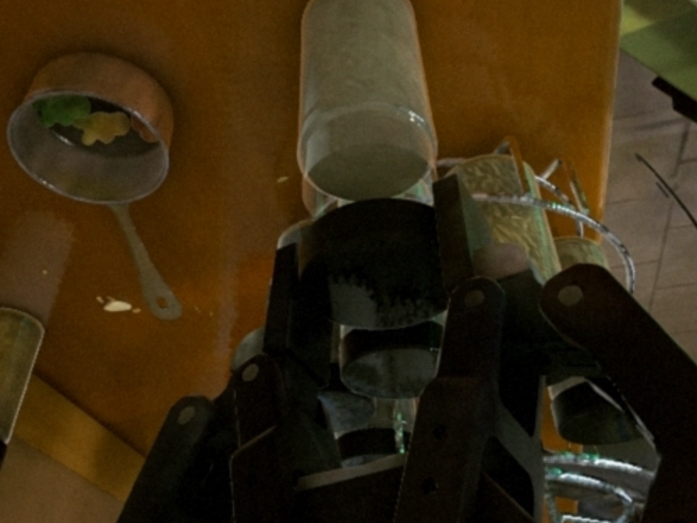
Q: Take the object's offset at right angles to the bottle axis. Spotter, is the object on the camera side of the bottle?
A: No

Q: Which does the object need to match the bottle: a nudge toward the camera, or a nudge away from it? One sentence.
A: It needs a nudge toward the camera.

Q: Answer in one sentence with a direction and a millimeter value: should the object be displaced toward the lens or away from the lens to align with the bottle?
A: It should be displaced 2.7 mm toward the lens.

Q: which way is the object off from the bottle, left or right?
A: right
